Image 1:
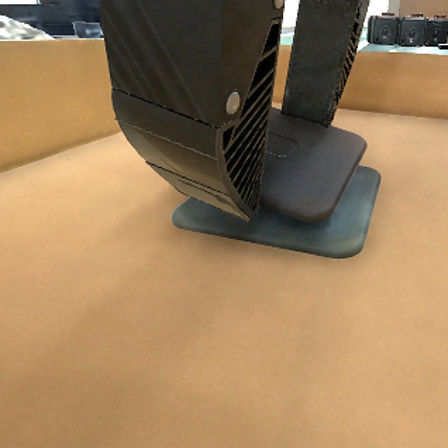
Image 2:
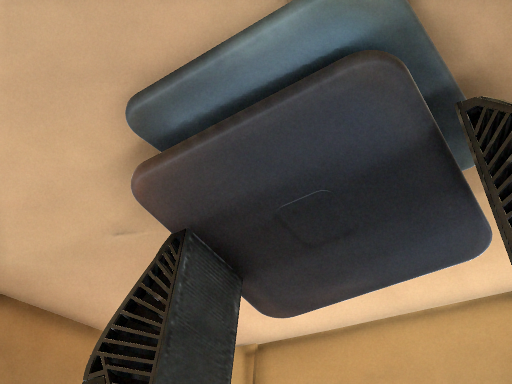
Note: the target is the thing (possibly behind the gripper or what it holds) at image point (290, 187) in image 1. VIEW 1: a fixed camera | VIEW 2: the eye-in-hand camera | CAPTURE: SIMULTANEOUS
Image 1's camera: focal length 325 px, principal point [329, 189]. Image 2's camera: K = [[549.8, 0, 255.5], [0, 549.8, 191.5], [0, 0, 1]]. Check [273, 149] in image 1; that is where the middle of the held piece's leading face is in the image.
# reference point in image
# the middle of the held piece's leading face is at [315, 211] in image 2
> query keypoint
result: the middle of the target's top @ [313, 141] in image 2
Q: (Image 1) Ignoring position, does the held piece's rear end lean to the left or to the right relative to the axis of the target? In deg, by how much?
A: right, 7.7°
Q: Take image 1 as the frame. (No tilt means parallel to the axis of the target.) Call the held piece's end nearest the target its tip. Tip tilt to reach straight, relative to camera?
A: 9.0° toward the camera.
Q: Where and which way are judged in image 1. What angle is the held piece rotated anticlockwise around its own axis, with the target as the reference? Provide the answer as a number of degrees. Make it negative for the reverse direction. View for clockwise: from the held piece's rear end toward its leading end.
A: -3.1
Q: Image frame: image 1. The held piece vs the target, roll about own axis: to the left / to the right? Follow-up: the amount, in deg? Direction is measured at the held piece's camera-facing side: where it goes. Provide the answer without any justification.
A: left, 3.1°
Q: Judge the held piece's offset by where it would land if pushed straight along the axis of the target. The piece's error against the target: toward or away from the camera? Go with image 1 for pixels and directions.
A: Away
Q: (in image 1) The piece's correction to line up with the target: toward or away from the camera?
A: Toward
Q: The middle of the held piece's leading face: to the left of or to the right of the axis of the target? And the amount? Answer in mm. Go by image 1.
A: left, 6.9 mm
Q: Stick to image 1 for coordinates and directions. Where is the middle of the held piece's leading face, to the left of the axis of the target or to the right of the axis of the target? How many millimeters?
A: left, 6.9 mm
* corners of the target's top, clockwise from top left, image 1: [158, 218], [250, 149], [383, 166], [360, 255]
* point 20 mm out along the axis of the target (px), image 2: [317, 205]
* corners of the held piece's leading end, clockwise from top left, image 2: [115, 175], [389, 33], [500, 244], [271, 318]
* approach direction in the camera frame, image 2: [0.01, -0.83, 0.56]
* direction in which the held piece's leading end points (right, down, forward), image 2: [0.04, -0.69, 0.72]
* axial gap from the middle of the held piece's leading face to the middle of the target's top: 14.3 mm
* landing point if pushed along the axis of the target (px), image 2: [313, 168]
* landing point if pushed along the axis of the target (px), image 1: [274, 178]
